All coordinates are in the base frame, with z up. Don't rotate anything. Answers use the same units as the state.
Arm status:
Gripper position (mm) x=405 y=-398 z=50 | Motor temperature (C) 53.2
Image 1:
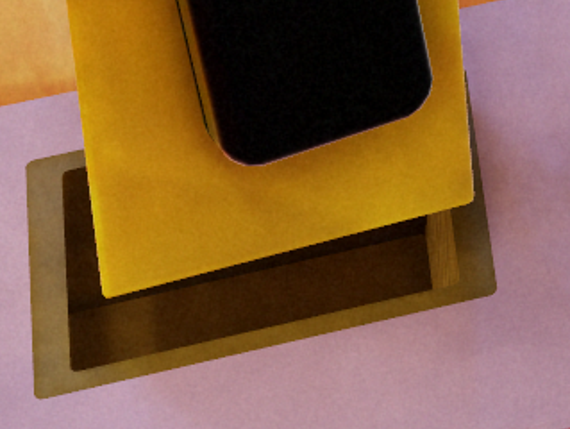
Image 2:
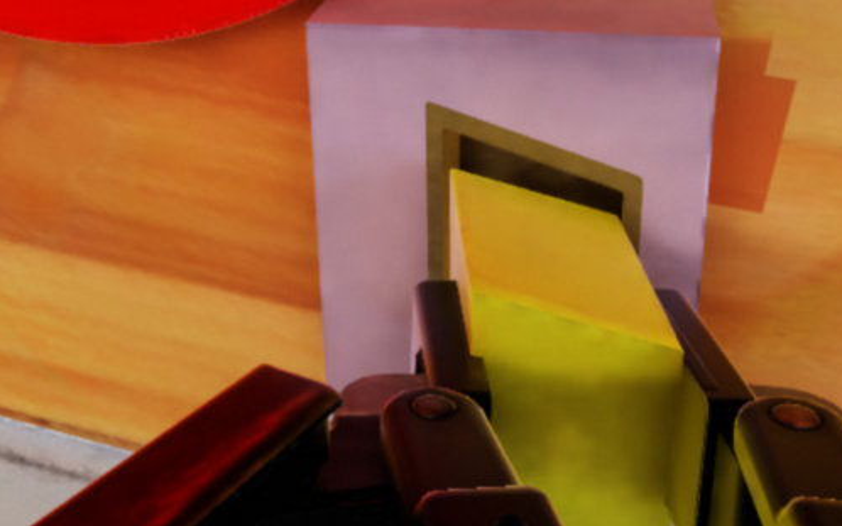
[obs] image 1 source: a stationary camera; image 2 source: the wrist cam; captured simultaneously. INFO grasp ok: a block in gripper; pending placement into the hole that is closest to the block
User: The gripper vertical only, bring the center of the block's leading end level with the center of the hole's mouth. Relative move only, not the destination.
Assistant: x=0 y=0 z=-4
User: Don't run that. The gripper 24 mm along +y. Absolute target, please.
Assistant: x=405 y=-374 z=50
